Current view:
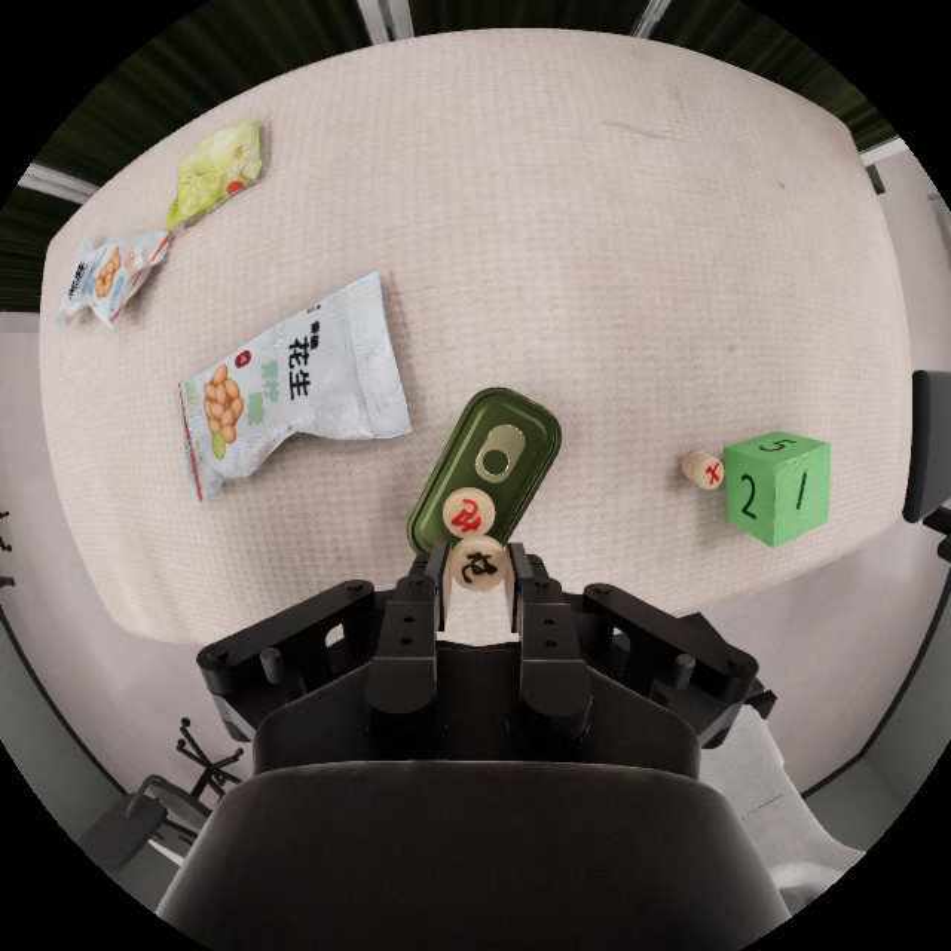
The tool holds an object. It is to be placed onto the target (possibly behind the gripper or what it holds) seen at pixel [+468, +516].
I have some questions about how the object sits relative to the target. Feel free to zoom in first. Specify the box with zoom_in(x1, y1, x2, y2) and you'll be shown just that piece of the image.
zoom_in(390, 470, 550, 630)
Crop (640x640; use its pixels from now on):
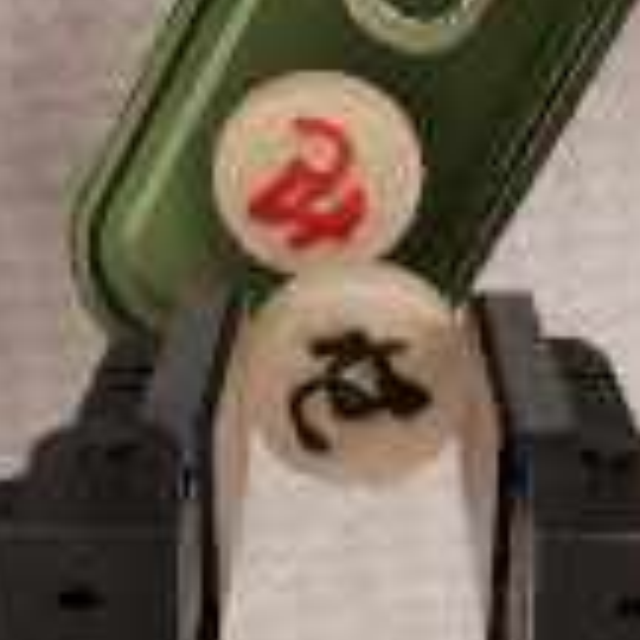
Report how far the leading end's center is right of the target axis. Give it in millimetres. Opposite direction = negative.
5.3
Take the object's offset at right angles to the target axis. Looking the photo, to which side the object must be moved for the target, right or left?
Left
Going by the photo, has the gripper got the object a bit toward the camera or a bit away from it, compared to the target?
A bit away from the camera, 14.3 mm.
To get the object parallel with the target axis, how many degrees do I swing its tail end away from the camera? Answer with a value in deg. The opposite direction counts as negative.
2.0
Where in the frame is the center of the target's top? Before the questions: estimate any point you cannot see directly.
(316, 188)
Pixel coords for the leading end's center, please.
(356, 355)
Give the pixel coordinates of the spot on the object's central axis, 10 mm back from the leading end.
(356, 394)
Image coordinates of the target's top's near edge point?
(319, 90)
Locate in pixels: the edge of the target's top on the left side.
(215, 183)
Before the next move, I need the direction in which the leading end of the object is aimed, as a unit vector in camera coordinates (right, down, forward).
[0.01, -0.19, 0.98]
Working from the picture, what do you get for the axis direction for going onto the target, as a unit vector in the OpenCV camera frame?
[0.01, -0.23, 0.97]
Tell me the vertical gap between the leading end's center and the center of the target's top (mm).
14.6
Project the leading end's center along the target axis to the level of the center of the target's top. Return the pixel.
(356, 302)
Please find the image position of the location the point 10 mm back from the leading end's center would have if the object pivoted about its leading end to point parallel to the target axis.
(355, 397)
